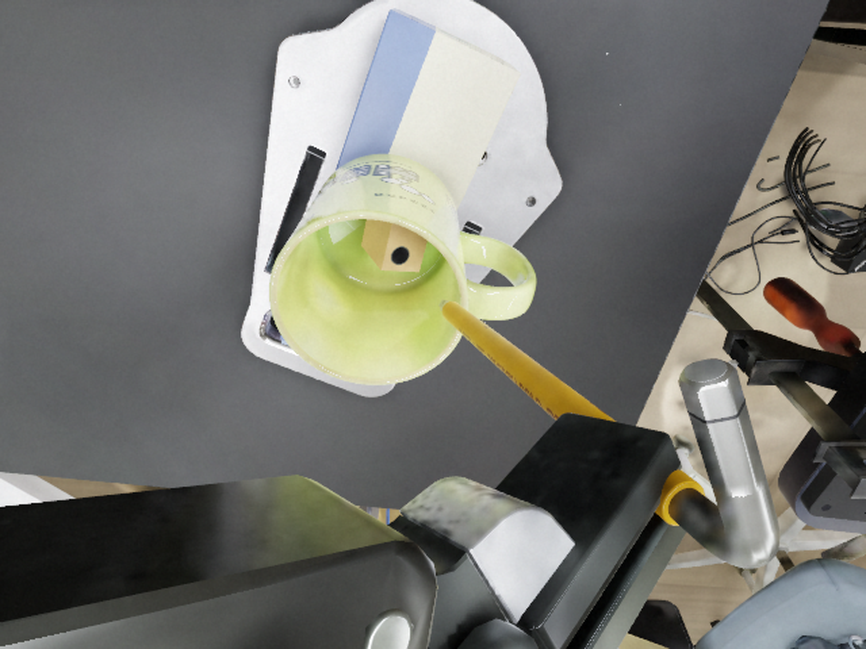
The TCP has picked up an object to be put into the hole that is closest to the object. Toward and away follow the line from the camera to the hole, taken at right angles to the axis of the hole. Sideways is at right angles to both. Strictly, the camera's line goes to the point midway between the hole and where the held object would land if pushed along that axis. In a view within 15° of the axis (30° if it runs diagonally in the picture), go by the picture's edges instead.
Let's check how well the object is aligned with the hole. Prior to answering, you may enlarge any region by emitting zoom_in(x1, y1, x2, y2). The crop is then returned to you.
zoom_in(360, 220, 500, 360)
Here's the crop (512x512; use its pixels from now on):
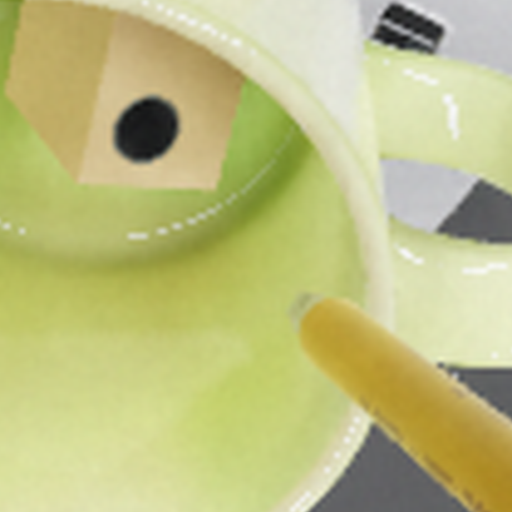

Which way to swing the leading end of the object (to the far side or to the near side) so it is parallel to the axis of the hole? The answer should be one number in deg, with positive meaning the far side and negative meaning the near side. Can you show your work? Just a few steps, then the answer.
If it were straight, the object would be seen about 42° from end-on
It's seen about 19° from end-on
Its back end leans 42 - 19 = 23° to the near side, so its leading end points to the far side
So: -23

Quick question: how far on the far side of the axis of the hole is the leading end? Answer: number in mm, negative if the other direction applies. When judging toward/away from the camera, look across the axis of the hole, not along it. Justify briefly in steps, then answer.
Leading end at (305, 310), hole at (146, 130)
Gap along the axis ≈ 43.7 mm
Pushed straight in, it lands at (154, 138)
Its miss has a component of 10.9 px to the far side
Scale that way ≈ 6.56 px/mm
Offset = 10.9 / 6.56 = 1.7 mm
So: 1.7

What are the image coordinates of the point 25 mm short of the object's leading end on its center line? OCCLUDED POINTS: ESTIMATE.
(369, 364)

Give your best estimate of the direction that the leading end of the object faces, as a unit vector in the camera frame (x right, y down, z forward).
[-0.23, -0.24, 0.94]

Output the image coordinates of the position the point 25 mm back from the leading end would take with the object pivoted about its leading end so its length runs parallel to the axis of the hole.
(414, 434)
